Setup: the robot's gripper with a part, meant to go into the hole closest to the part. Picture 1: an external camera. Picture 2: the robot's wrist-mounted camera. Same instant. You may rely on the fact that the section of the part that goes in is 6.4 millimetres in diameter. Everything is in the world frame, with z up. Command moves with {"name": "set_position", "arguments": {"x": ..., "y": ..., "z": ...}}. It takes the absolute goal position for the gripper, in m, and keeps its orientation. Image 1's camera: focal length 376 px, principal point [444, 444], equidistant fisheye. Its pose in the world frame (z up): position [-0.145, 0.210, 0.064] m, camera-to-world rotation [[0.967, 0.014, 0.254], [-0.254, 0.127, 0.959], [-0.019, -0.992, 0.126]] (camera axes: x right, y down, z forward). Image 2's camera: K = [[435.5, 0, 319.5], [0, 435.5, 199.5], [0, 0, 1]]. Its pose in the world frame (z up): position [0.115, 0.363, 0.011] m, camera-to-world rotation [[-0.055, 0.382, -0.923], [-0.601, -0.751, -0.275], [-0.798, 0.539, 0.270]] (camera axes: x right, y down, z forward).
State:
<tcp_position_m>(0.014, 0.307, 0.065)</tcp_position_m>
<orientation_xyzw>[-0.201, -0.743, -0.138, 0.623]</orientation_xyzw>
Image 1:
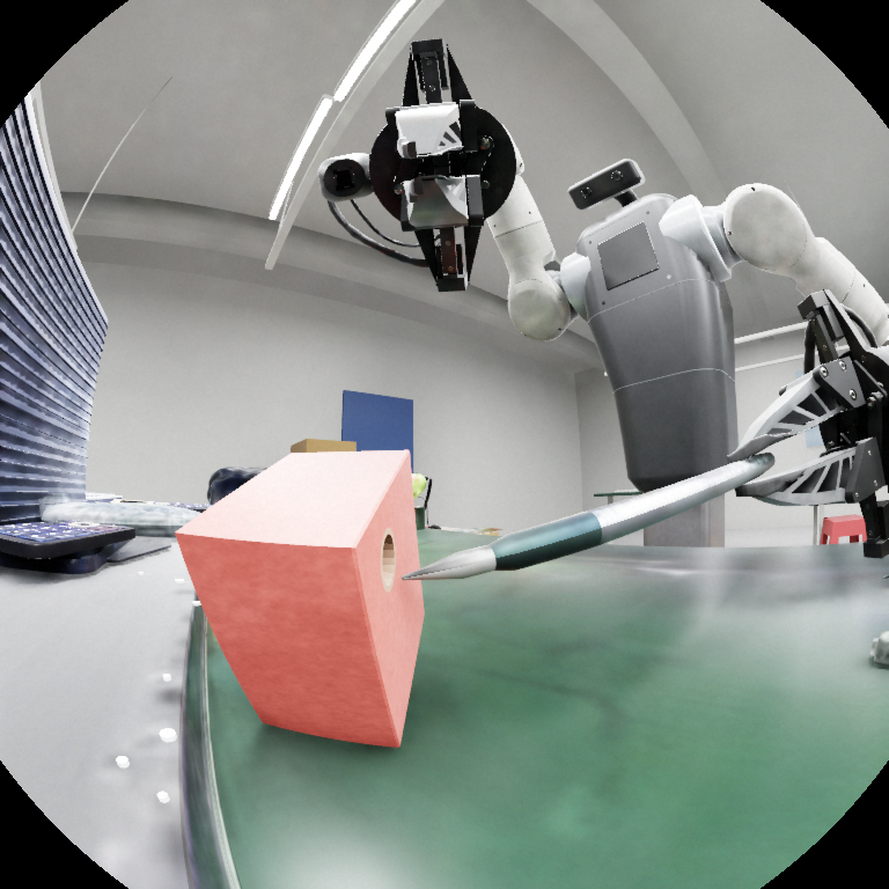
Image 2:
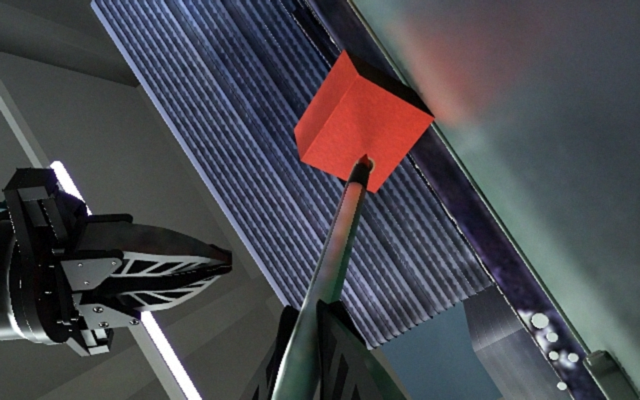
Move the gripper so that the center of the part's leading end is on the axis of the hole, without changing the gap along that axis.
{"name": "set_position", "arguments": {"x": 0.012, "y": 0.300, "z": 0.071}}
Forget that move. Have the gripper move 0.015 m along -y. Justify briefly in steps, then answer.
Now at (0.014, 0.307, 0.065)
Move by (0.000, -0.015, 0.000)
x: 0.014 + 0.000 = 0.014
y: 0.307 - 0.015 = 0.292
z: 0.065 + 0.000 = 0.065
=> {"name": "set_position", "arguments": {"x": 0.014, "y": 0.292, "z": 0.065}}
